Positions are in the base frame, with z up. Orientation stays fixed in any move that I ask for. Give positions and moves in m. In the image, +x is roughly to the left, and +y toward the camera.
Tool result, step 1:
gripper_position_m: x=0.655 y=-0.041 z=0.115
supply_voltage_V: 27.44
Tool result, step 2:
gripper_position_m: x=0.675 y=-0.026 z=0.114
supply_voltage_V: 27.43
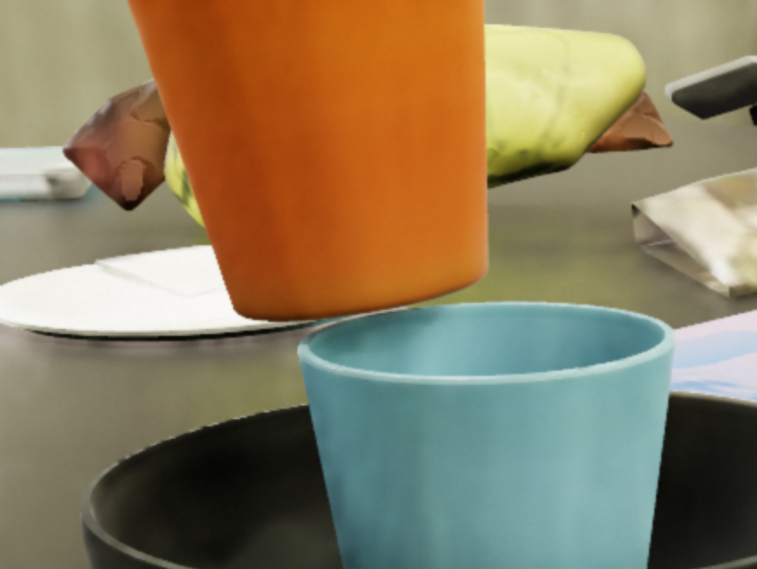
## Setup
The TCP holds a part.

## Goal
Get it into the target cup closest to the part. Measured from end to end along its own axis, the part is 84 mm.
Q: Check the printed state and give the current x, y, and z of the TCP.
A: x=0.675 y=-0.026 z=0.114

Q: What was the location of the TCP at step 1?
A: x=0.655 y=-0.041 z=0.115
